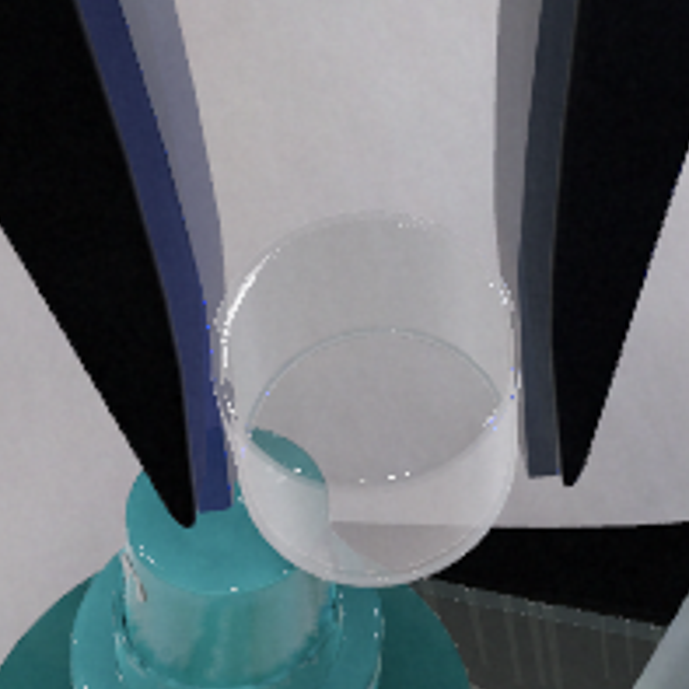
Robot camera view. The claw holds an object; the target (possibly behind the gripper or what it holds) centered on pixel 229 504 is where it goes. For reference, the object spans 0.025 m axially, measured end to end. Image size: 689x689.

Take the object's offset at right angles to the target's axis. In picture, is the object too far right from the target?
Yes
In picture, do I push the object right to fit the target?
No
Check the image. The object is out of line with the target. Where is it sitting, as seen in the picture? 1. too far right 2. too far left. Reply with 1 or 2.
1
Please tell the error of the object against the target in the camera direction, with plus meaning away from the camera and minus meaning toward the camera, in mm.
+3 mm
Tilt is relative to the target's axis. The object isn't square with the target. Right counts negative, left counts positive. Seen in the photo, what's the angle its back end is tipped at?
4.8°
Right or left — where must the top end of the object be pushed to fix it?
It must be pushed to the right.
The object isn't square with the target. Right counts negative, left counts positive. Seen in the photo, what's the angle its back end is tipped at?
4.8°
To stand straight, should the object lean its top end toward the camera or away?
away
